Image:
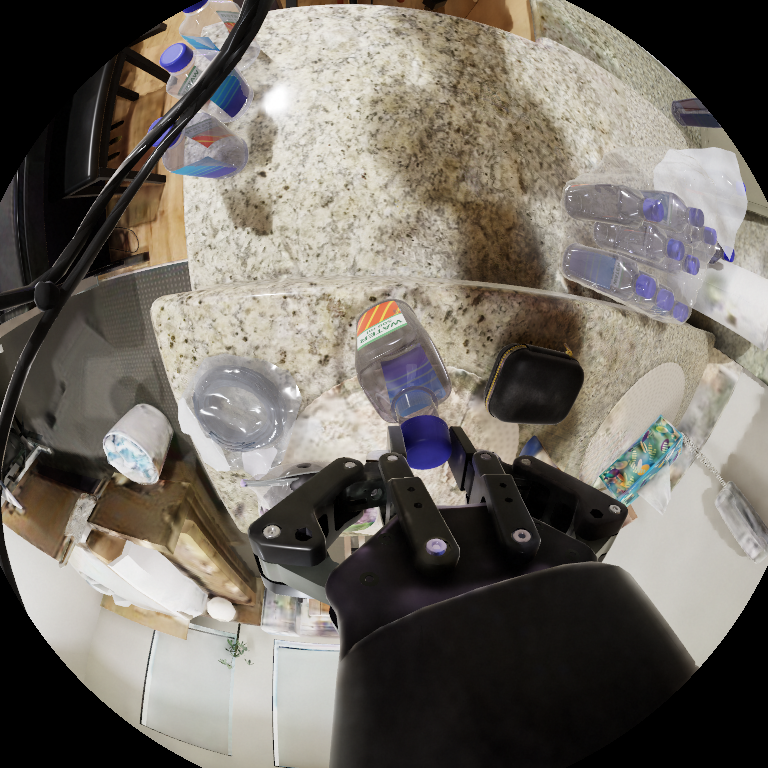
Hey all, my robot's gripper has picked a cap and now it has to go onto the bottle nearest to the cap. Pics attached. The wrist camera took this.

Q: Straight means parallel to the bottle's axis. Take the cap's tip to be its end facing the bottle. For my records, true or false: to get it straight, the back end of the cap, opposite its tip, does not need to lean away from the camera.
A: True
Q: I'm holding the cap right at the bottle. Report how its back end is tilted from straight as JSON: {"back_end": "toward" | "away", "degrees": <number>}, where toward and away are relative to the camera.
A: {"back_end": "away", "degrees": 6}
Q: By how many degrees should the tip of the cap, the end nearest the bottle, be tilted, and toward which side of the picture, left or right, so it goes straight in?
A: 8° to the left
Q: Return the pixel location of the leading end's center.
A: x=422, y=432
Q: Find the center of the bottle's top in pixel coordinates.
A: x=419, y=421
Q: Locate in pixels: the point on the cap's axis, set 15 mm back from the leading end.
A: x=425, y=452
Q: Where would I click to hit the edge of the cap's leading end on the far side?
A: x=428, y=447
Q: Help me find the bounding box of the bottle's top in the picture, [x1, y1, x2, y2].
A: [398, 404, 439, 436]
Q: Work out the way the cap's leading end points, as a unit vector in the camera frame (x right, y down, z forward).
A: [-0.01, -0.63, 0.77]
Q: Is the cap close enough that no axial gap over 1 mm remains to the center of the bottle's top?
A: No
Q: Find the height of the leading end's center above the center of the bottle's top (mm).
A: 7.7 mm
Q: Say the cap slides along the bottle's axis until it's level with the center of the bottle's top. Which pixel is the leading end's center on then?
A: x=420, y=424
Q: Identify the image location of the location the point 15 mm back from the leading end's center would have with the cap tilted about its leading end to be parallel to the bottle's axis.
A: x=428, y=449
